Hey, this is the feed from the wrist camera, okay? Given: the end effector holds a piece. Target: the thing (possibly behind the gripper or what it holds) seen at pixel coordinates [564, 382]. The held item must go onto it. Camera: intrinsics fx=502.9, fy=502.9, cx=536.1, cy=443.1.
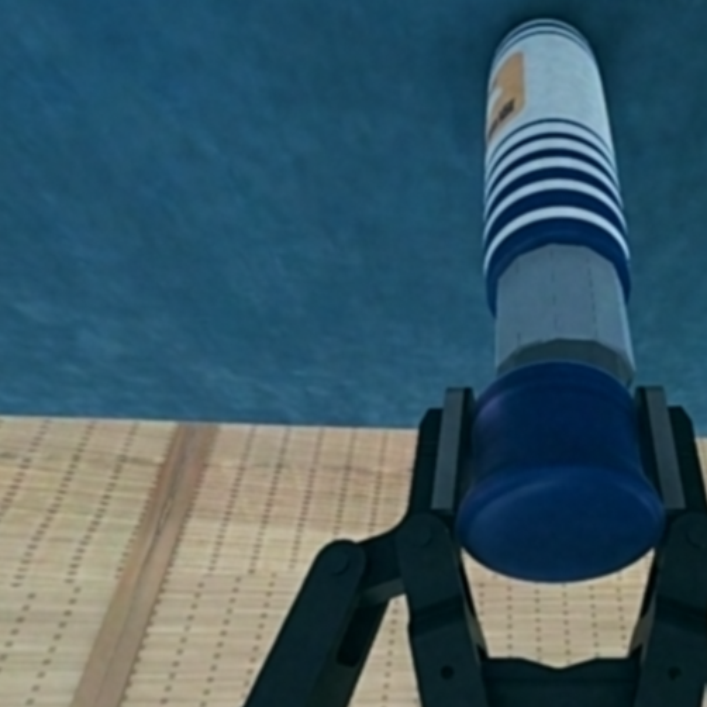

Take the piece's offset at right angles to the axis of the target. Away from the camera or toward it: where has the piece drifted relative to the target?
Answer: Away from it
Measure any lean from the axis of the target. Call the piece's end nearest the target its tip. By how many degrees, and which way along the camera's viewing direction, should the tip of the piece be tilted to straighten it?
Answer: 11° toward the camera
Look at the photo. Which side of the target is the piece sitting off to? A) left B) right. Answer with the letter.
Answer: A
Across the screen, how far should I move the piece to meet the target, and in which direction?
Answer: 4 mm to the right
